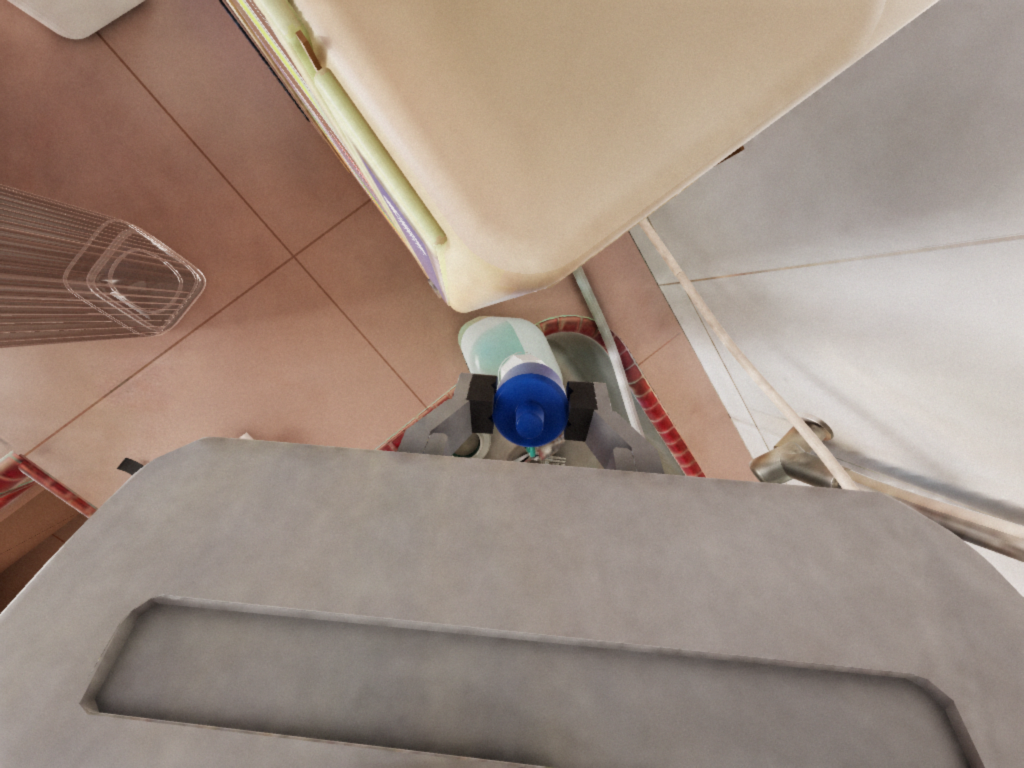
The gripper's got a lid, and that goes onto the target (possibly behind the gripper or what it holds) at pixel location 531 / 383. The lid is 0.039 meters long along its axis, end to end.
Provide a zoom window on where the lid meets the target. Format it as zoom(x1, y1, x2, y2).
zoom(470, 310, 620, 460)
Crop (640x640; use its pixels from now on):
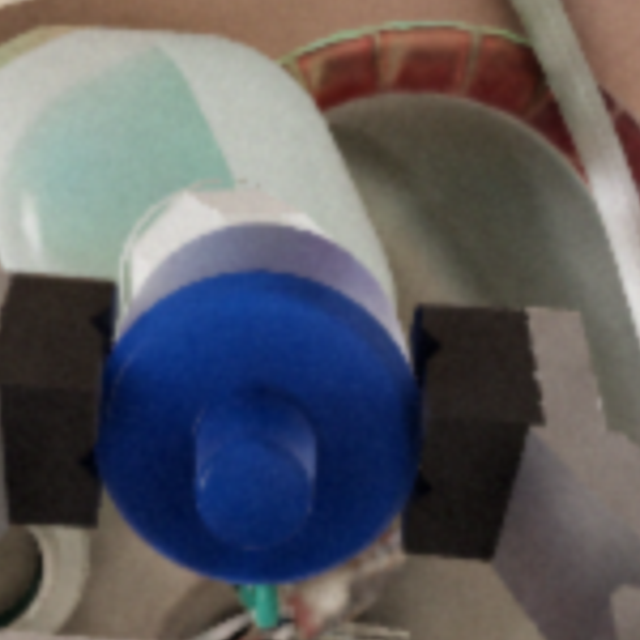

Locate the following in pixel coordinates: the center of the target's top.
[263, 315]

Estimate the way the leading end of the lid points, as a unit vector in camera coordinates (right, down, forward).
[0.07, -0.25, 0.97]

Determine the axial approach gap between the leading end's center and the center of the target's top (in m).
0.007 m

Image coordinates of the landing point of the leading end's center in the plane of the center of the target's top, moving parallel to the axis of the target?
[244, 344]

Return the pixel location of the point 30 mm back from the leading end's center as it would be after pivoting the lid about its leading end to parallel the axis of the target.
[349, 443]

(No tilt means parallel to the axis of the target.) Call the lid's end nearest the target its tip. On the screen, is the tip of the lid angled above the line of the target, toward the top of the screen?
Yes

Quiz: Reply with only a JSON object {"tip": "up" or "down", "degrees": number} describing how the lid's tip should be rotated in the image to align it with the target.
{"tip": "down", "degrees": 3}

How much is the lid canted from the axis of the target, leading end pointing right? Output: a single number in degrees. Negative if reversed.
15

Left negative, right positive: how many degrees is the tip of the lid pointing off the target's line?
15°

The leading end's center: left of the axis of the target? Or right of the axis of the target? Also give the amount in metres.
left, 0.002 m

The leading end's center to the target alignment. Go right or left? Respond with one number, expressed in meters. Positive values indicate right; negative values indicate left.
0.002

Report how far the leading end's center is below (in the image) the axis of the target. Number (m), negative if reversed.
0.003
